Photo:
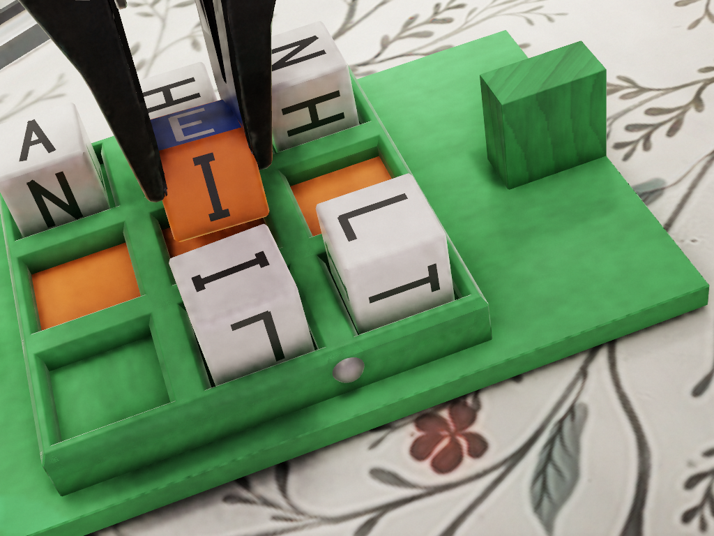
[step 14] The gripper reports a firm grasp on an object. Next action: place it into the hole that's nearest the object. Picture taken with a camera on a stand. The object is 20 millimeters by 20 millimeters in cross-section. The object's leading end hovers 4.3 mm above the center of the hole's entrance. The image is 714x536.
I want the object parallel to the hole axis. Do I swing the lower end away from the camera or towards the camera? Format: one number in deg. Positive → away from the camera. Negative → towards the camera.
+15.4
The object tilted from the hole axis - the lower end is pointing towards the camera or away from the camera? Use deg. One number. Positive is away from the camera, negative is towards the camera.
-15.4
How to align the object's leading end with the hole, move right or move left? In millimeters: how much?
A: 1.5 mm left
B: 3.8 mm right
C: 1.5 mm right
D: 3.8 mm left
A
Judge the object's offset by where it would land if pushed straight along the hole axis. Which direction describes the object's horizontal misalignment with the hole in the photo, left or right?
Right
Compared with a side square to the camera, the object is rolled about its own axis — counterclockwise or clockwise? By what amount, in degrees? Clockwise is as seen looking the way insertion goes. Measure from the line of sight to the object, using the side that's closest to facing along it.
Counterclockwise, 2.5 degrees
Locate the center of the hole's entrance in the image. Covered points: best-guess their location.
[214, 228]
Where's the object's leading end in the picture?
[216, 211]
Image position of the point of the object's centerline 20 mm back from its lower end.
[191, 124]
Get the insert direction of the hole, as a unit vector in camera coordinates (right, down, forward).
[0.15, 0.69, 0.71]
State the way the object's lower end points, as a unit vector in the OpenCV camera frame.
[0.19, 0.85, 0.50]
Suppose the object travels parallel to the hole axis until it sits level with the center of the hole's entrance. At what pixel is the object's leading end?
[220, 225]
